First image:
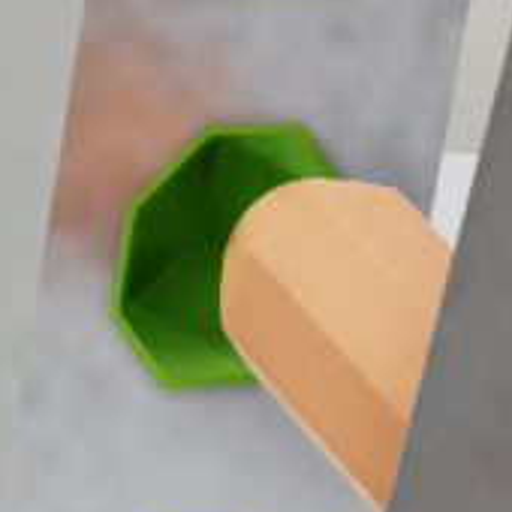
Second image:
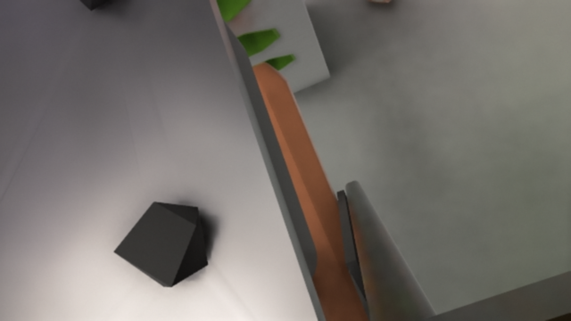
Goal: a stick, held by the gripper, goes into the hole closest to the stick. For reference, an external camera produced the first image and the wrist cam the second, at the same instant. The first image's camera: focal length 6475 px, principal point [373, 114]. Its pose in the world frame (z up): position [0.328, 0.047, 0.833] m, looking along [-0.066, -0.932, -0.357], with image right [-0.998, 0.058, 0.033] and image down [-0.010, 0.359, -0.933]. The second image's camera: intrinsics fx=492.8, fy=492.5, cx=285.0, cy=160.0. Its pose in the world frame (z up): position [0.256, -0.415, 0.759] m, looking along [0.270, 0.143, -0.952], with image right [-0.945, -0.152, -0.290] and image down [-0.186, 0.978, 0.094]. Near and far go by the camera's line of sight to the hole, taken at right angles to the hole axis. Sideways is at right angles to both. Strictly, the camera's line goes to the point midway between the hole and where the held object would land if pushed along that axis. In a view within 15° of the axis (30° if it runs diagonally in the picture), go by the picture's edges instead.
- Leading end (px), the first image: [285, 237]
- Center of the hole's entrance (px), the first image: [232, 255]
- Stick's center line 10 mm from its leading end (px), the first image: [350, 309]
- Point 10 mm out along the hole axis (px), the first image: [305, 297]
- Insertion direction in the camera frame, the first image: [-0.58, -0.31, 0.76]
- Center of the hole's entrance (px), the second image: [238, 50]
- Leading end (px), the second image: [244, 70]
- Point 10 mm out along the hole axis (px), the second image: [253, 86]
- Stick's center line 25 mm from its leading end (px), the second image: [284, 161]
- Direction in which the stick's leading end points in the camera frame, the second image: [-0.39, -0.89, -0.23]
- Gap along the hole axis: 6 mm
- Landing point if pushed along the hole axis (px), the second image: [235, 47]
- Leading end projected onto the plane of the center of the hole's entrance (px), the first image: [240, 212]
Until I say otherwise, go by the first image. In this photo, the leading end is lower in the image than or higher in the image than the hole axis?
Higher
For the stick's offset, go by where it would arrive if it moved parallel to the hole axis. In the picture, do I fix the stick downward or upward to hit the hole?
Fix it downward in the picture.
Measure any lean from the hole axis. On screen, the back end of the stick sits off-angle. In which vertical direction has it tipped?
Down
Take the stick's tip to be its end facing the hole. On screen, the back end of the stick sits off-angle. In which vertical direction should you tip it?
Up
